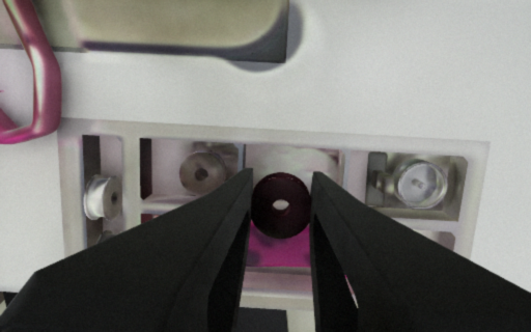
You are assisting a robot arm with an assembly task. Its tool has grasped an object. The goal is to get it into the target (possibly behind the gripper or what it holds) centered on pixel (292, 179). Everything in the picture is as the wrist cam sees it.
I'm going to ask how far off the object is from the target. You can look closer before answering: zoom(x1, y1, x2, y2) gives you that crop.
zoom(170, 70, 400, 300)
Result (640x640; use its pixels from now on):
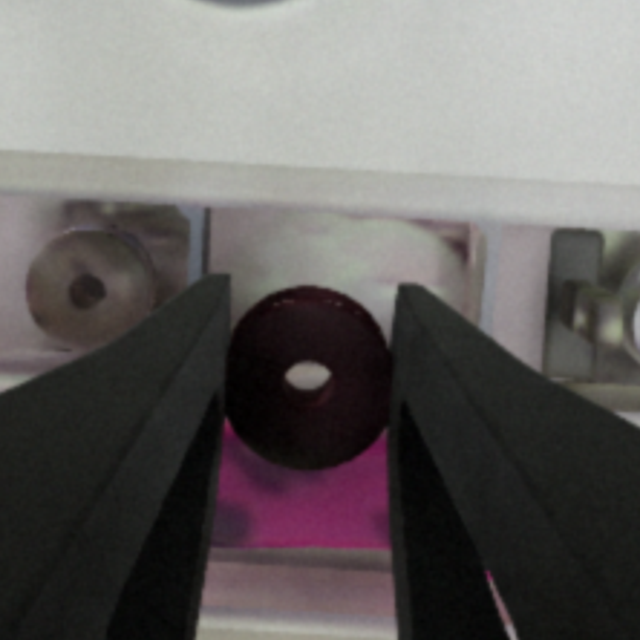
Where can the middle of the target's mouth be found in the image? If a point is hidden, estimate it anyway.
(339, 306)
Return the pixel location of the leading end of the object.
(307, 366)
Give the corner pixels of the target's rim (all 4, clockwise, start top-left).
(203, 205), (490, 222), (472, 403), (195, 386)
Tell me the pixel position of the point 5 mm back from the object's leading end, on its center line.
(307, 377)
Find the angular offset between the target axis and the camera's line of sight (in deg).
13
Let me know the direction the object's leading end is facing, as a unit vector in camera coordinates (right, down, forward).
[0.03, -0.18, 0.98]
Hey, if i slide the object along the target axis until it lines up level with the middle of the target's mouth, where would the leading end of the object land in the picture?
(304, 308)
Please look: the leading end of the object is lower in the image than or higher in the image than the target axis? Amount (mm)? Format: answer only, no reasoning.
0 mm
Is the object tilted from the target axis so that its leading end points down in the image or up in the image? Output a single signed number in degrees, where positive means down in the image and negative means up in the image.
0
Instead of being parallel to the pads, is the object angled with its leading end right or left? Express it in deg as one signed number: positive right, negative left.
-1
